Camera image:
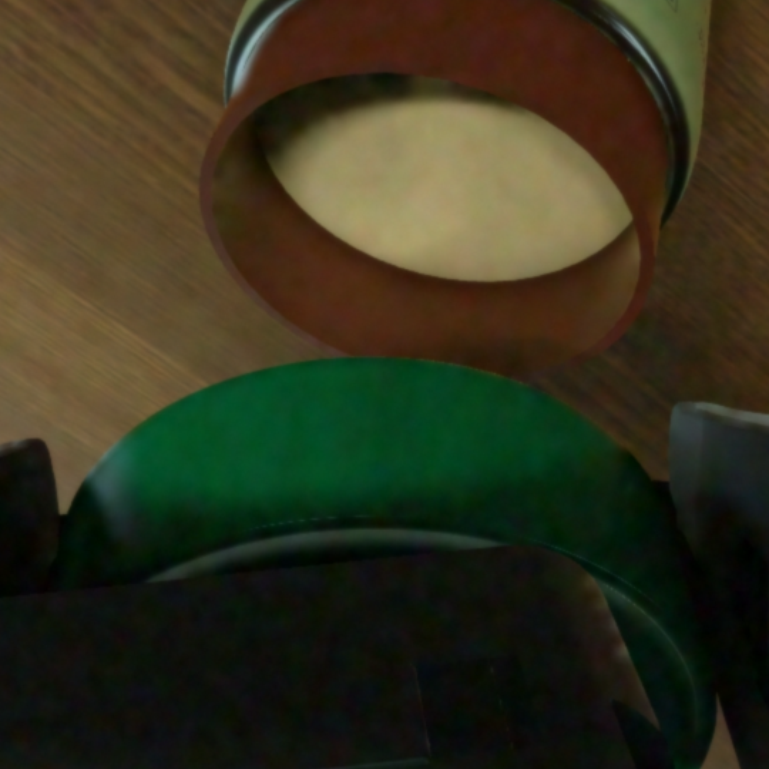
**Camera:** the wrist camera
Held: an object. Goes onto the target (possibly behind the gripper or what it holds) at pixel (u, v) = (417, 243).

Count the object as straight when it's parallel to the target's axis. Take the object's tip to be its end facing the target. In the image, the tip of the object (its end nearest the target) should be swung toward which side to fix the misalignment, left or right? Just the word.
right

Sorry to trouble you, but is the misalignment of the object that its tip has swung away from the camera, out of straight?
Yes

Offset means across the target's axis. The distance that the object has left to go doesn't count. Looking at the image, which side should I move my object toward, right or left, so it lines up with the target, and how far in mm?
Left, 4.7 mm

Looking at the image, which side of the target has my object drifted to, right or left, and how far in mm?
Right, 4.7 mm

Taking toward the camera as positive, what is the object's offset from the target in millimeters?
-5.2 mm
